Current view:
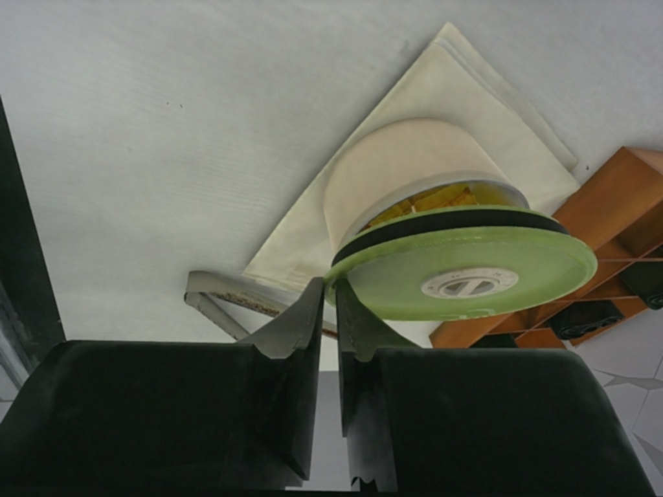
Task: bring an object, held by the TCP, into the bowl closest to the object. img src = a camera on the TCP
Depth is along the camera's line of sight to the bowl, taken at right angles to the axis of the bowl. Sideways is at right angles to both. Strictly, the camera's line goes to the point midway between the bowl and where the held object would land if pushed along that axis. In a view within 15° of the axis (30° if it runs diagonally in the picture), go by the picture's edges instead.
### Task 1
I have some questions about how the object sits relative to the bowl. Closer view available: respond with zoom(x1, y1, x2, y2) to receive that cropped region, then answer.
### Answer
zoom(140, 10, 550, 420)
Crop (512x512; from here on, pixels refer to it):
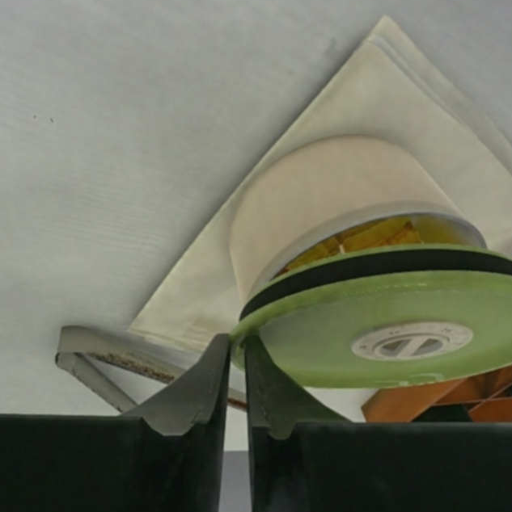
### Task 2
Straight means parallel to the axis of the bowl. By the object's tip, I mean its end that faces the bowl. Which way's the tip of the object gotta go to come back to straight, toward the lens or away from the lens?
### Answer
Away
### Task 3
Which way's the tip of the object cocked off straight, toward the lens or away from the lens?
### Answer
Toward
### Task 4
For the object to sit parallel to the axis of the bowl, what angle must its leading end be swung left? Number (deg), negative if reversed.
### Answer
16
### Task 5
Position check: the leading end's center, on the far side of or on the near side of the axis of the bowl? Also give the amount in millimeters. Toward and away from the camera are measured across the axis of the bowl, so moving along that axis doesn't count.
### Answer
24.0 mm to the near side
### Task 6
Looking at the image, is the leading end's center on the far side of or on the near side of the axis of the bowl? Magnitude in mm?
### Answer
24.0 mm to the near side
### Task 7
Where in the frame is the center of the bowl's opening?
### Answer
[363, 308]
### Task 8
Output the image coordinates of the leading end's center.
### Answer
[372, 317]
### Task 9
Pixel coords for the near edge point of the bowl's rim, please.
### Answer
[328, 238]
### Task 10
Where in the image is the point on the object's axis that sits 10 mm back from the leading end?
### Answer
[376, 341]
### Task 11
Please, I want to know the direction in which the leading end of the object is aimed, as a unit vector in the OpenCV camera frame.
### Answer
[0.01, -0.90, 0.44]
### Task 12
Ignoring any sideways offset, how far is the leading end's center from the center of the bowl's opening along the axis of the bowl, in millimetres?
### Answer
20.2 mm
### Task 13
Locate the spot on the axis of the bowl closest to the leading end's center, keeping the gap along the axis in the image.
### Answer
[380, 343]
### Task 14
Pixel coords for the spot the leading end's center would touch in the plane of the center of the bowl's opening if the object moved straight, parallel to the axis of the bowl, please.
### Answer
[354, 280]
